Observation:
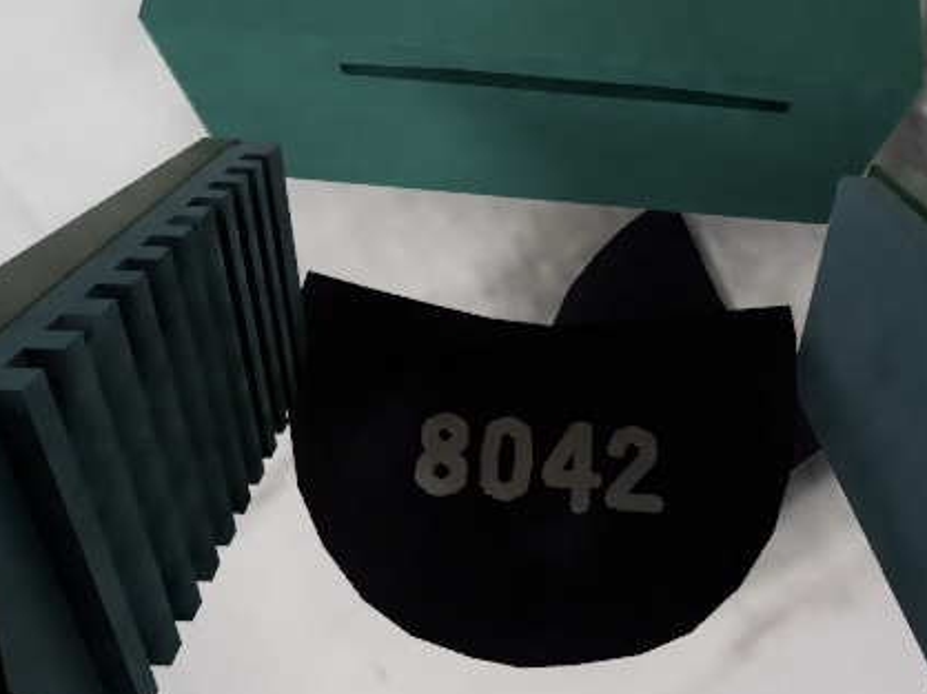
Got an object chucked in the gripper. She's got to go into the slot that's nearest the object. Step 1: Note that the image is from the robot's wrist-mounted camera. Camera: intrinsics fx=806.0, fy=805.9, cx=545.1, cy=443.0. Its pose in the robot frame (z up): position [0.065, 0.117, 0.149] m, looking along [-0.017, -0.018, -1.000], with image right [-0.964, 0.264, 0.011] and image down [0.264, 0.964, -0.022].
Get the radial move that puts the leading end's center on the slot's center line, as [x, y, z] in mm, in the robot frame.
[0.4, 0.3, -1.9]
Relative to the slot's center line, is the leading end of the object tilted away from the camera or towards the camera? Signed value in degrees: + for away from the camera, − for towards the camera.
1
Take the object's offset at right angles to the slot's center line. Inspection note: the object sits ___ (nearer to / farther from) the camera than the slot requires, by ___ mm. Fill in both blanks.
Nearer to, 2 mm
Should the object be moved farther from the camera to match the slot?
Yes
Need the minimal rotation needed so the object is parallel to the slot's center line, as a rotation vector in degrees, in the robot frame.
[-1, 0, 0]
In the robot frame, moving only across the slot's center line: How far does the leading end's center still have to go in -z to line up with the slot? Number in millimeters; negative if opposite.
2
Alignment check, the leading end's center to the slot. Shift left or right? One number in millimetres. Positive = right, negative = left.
0
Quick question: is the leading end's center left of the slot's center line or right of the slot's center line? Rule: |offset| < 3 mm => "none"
none
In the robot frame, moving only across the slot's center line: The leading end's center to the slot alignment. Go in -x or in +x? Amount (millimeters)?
0 mm
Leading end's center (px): [550, 286]
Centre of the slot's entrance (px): [566, 86]
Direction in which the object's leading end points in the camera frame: [0.08, -0.96, 0.28]
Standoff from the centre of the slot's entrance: 27 mm
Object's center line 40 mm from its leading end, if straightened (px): [516, 666]
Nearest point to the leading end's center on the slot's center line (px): [547, 293]
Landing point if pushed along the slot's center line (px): [569, 75]
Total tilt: 1°
